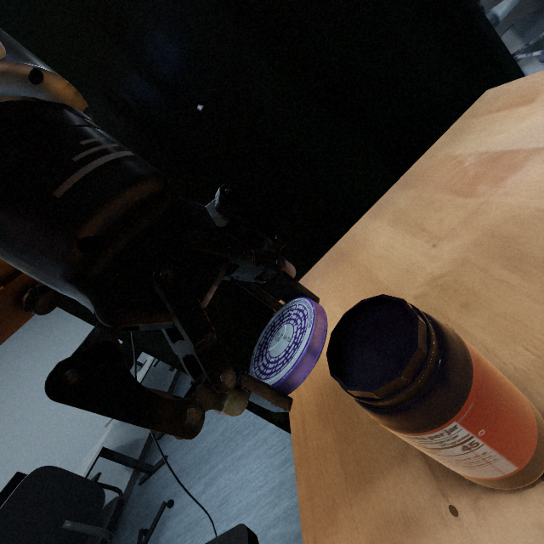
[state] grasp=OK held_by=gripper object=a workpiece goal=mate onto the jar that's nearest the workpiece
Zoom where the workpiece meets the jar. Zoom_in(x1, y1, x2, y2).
zoom_in(140, 254, 430, 544)
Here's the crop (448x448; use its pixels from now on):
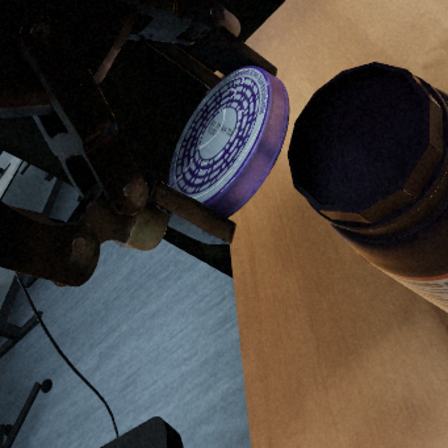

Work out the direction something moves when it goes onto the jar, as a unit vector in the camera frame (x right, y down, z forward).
[0.76, 0.58, 0.28]

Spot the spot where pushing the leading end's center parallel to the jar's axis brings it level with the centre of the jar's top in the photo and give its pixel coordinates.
[263, 162]

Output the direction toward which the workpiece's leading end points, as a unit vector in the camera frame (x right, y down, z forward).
[0.77, 0.57, 0.27]

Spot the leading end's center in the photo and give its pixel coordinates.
[232, 141]

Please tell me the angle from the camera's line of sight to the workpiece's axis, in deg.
61

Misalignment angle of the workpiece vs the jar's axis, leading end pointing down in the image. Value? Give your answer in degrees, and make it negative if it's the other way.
-1

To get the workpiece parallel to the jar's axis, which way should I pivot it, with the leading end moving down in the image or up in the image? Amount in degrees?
1° down

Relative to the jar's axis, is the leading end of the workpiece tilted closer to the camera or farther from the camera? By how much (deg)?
1° closer

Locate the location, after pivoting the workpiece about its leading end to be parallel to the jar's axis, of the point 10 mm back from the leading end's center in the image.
[214, 130]

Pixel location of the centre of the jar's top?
[348, 129]

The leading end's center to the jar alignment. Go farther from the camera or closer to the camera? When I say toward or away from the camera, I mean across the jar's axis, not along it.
closer

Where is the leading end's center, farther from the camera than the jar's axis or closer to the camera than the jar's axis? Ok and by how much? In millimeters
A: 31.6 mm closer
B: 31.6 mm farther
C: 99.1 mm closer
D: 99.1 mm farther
B

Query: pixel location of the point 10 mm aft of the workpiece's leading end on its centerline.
[214, 130]
